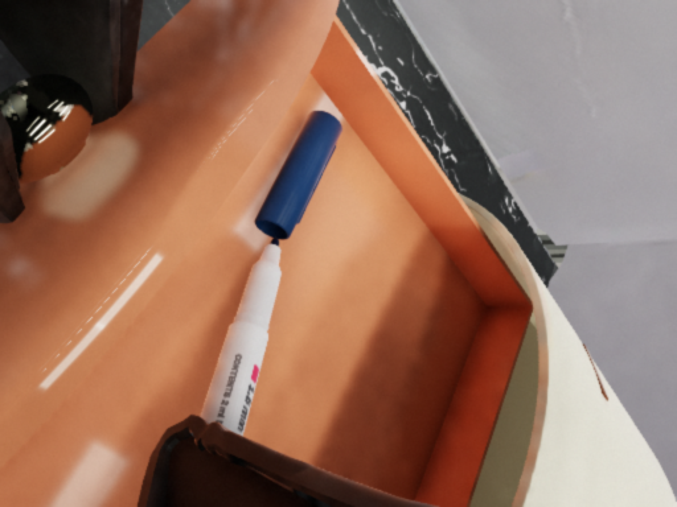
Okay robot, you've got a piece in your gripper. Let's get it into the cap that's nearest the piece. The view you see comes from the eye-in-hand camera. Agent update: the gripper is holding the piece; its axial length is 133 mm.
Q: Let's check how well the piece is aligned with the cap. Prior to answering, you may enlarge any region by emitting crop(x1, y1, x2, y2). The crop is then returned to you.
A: crop(170, 180, 330, 340)
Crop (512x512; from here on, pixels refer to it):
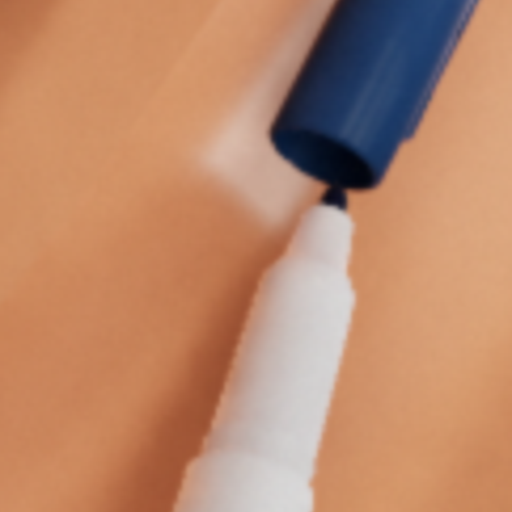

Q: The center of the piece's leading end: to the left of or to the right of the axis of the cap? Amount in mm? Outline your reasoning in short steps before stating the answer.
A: Leading end at x=338, y=186, cap at x=323, y=159
Gap along the axis ≈ 2.6 mm
Pushed straight in, it lands at x=350, y=162
Its miss has a component of 25.2 px to the right
Scale that way ≈ 11.39 px/mm
Offset = 25.2 / 11.39 = 2.2 mm
Answer: 2.2 mm right

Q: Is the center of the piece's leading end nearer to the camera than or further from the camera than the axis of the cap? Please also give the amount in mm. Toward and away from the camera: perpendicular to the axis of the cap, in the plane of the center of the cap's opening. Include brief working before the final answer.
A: Leading end at x=338, y=186, cap at x=323, y=159
Gap along the axis ≈ 2.6 mm
Pushed straight in, it lands at x=350, y=162
Its miss has a component of 8.7 px nearer to the camera
Scale that way ≈ 4.47 px/mm
Offset = 8.7 / 4.47 = 1.9 mm
Answer: 1.9 mm nearer

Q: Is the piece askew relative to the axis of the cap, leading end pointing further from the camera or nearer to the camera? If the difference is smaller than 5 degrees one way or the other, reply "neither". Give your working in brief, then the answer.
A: If it were straight, the piece would be seen about 67° from end-on
It's seen about 47° from end-on
Its rear end leans 67 - 47 = 20° nearer to the camera, so its leading end points further from the camera
Answer: Further

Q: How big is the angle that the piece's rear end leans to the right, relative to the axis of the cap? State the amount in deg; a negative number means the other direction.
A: 7

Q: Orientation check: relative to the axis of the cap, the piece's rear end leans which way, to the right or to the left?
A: Right

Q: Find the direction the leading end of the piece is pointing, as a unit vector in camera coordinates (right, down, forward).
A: [0.13, -0.72, 0.68]

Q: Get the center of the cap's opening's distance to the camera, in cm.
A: 16.6 cm

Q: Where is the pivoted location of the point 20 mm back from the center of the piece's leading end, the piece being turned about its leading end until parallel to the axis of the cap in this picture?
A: x=238, y=384

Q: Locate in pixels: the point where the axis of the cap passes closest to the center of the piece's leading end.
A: x=311, y=183
